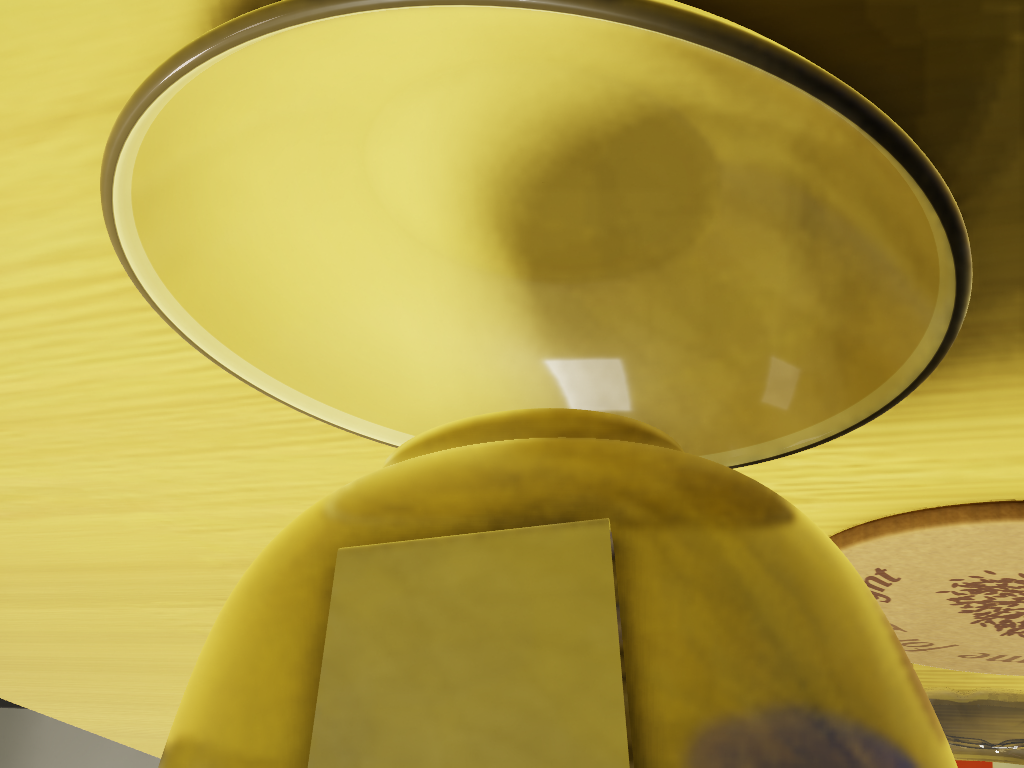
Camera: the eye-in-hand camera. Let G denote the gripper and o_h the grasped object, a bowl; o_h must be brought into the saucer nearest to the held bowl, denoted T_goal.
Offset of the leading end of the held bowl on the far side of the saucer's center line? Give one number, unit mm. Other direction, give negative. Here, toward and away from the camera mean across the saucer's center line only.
3.1

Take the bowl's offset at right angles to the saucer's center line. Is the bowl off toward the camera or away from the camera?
away from the camera

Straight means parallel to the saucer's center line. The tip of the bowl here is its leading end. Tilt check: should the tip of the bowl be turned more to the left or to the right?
right

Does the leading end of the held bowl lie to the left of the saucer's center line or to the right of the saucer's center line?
Right

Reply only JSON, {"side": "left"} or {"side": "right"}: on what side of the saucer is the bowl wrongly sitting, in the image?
{"side": "right"}
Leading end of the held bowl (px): [533, 476]
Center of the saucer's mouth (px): [525, 307]
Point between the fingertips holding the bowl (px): [503, 646]
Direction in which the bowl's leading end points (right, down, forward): [-0.04, -0.88, 0.47]
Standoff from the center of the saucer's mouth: 19.1 mm
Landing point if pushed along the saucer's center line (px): [554, 325]
